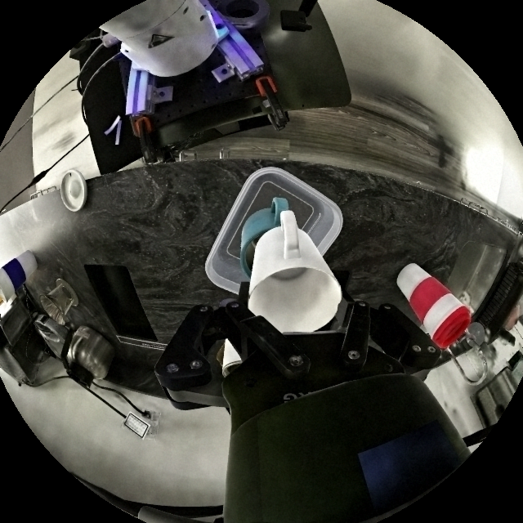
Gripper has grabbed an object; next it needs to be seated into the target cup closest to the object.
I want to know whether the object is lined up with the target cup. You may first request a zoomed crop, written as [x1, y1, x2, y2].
[190, 160, 360, 330]
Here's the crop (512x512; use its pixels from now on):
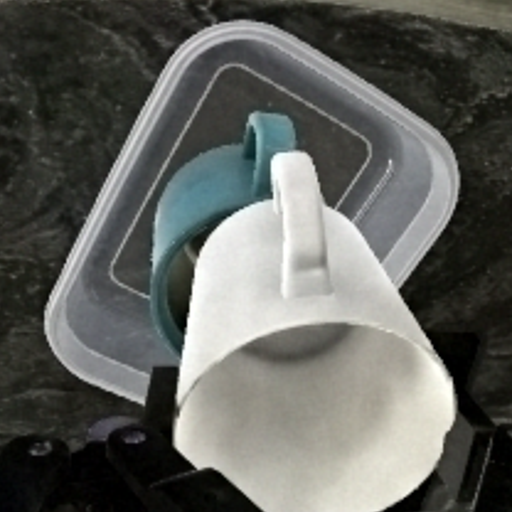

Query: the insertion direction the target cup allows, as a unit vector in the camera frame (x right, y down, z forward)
[-0.03, -0.51, 0.86]

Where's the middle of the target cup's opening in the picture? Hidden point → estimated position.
(255, 302)

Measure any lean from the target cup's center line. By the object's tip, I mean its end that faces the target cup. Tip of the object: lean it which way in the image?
Left

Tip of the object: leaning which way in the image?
Right

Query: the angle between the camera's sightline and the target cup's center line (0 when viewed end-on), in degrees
31

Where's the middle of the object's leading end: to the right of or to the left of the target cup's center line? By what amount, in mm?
12.4 mm right

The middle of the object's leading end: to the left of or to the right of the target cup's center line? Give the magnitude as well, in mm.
12.4 mm right

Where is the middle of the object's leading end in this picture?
(284, 282)

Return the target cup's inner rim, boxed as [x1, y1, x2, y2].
[158, 213, 349, 379]

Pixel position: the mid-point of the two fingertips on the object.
(300, 386)

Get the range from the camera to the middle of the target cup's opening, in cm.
22.9 cm

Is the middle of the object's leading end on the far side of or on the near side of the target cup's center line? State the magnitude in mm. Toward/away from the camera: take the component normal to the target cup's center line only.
12.0 mm to the near side

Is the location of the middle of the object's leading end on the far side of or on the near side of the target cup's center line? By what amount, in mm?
12.0 mm to the near side

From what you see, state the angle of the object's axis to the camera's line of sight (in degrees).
29

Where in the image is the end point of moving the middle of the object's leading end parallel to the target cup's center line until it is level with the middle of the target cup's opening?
(280, 269)

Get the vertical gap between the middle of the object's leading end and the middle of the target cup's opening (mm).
10.3

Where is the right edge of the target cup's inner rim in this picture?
(349, 281)
